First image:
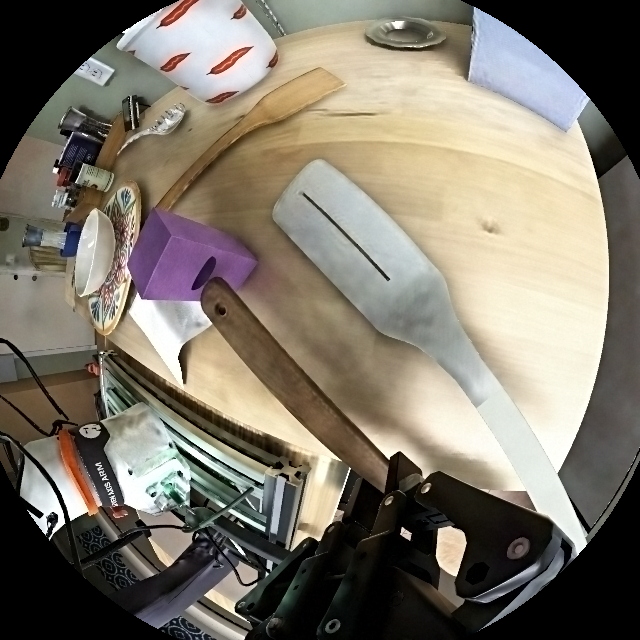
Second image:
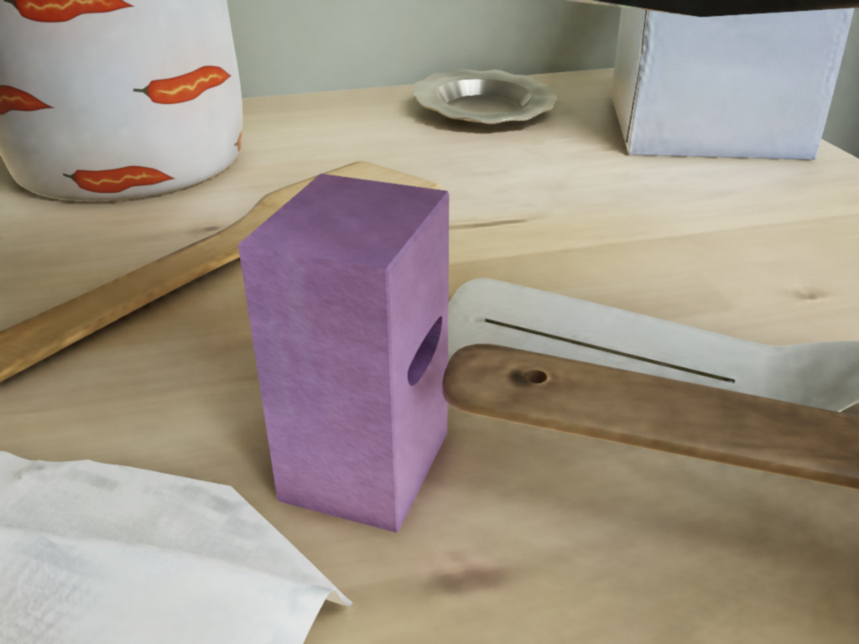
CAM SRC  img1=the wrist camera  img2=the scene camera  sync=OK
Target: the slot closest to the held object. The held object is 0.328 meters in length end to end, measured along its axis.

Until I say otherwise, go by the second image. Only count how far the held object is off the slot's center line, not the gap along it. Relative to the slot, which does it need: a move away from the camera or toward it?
away
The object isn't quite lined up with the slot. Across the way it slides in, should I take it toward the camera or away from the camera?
away
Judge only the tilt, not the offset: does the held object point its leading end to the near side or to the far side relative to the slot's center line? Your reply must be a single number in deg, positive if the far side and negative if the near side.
-1
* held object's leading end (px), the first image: (209, 287)
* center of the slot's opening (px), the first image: (204, 274)
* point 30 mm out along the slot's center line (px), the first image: (226, 302)
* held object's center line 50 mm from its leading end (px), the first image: (251, 339)
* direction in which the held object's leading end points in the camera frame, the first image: [-0.69, -0.68, 0.22]
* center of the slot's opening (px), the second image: (425, 353)
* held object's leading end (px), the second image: (448, 374)
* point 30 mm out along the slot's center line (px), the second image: (529, 374)
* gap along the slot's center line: 8.3 mm
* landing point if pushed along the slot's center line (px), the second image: (420, 368)
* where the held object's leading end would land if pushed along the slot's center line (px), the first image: (203, 279)
